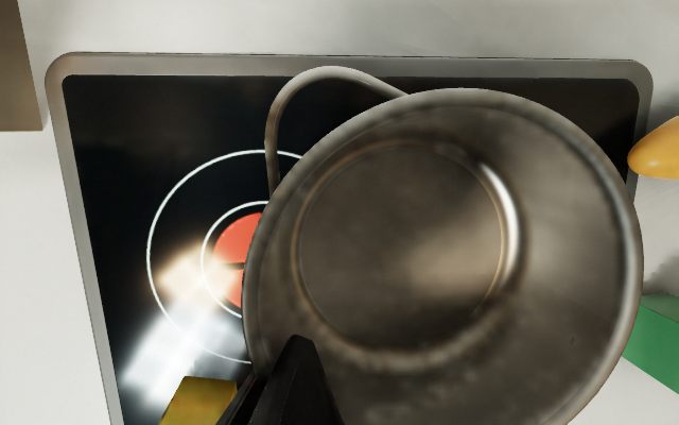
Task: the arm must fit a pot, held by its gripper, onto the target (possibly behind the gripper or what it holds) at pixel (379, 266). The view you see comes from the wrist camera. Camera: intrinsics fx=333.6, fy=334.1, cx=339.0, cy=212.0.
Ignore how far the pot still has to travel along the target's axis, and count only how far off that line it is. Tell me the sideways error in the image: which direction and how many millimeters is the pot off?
Right, 6.3 mm
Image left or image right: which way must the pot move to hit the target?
Image left
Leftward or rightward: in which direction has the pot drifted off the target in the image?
Rightward
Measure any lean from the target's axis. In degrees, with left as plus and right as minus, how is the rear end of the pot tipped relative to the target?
+2°
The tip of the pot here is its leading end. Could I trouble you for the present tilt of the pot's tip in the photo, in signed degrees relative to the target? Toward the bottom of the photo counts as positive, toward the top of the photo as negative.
+2°
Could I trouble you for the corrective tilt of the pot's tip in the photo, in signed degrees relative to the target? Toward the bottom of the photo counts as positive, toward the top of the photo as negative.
-2°
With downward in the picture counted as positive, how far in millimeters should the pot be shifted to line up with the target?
+12.9 mm
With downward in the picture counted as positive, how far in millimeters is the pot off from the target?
-12.9 mm
